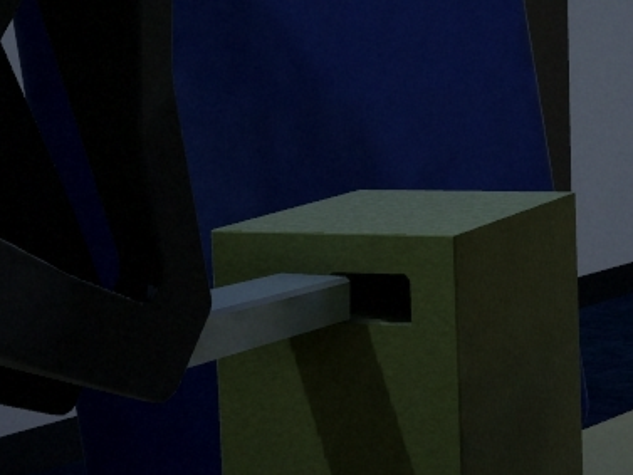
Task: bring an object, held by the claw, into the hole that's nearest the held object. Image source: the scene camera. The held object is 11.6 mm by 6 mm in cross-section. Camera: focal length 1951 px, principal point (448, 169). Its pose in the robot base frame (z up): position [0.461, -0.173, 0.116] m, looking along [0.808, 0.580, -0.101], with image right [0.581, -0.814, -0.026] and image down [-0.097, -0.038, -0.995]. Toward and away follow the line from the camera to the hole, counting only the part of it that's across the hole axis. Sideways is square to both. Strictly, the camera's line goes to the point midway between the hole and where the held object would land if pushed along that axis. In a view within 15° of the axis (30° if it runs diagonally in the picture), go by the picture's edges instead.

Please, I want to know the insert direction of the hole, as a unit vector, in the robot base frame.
[0.97, 0.23, 0.00]
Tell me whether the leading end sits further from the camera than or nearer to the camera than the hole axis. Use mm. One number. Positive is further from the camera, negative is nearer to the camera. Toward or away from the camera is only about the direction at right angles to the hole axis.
7.6
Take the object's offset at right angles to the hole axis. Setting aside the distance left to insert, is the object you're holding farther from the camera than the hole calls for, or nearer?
Farther
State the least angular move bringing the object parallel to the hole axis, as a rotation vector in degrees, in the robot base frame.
[1, -3, 0]
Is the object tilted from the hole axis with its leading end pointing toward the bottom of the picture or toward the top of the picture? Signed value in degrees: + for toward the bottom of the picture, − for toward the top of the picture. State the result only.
2.5
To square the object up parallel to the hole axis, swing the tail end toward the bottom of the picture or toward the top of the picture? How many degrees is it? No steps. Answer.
down, 2.5°
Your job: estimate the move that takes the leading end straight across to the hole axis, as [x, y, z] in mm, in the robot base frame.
[1.9, -8.1, -0.3]
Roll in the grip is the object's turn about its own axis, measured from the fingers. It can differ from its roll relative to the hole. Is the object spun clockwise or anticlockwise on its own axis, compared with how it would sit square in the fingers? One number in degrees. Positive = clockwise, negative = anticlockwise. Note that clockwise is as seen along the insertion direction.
-1.0
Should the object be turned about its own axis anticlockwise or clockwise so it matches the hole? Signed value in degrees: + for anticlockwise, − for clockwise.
1.2
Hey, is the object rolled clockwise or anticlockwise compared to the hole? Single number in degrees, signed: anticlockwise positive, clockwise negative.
-1.2
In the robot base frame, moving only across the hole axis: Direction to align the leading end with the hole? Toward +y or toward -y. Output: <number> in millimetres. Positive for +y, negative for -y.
-8.1
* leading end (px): (313, 295)
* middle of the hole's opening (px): (368, 298)
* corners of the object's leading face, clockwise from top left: (276, 272), (350, 276), (350, 318), (276, 314)
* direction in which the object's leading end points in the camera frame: [0.38, -0.06, 0.92]
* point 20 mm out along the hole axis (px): (306, 323)
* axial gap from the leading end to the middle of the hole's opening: 1.0 mm
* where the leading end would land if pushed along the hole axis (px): (316, 294)
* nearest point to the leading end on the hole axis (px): (366, 299)
